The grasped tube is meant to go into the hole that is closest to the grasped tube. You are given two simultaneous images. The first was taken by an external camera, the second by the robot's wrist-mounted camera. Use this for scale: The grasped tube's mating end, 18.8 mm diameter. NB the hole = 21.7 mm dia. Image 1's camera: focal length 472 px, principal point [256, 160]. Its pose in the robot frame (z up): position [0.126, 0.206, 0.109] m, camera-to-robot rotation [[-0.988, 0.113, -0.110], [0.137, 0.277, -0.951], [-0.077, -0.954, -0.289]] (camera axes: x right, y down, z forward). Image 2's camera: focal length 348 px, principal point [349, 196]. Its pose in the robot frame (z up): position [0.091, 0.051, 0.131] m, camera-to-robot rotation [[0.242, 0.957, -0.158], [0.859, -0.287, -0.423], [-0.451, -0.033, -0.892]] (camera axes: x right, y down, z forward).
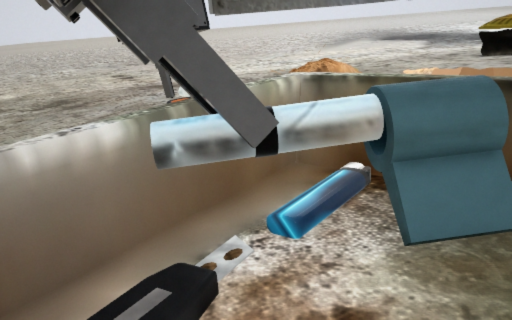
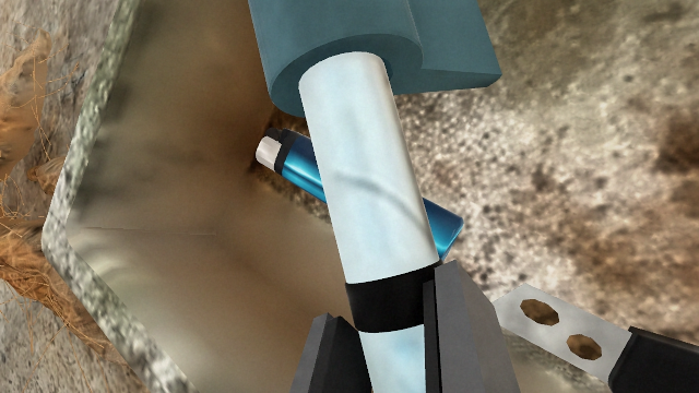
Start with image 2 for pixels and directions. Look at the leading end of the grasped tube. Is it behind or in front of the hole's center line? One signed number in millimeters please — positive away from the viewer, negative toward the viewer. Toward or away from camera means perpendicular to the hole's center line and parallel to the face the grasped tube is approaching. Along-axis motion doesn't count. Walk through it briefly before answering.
Image 2: leading end at [341, 76], hole at [347, 84]
Image 1: leading end at [375, 116], hole at [376, 129]
Let g be the gap along the axis, d the offset away from image 2's camera, and s the offset to the right in image 2
s ≈ -1.0 mm
In image 2 it looks -1.8 mm out along the axis: 0.9 g + 0.45 d = -1.8
In image 1 it looks -5.3 mm across the axis (down is positive): 0.81 d + 0.59 s = -5.3
Solving: g = 0.9 mm, d = -5.8 mm
Answer: -5.8
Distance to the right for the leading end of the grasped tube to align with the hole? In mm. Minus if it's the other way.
1.0
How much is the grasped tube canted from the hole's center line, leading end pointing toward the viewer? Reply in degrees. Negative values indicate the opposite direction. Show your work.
Leading end at [341, 76]
50 mm back along its center line: [403, 309]
If it were straight, that would be at [403, 311]
The difference has a component of 1.7 px away from the viewer
At about 1.0 px/mm, that's 1.7 / 1.0 = 1.7 mm
Its back end leans asin(1.7 / 50) = 2° that way, so its leading end points toward the viewer
Answer: 2
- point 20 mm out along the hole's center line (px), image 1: [329, 134]
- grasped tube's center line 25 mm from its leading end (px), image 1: [315, 124]
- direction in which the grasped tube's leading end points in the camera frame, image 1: [0.99, -0.14, 0.09]
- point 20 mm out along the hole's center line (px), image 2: [369, 165]
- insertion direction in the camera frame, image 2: [-0.24, -0.96, 0.16]
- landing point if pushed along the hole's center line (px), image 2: [340, 73]
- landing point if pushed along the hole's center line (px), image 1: [377, 116]
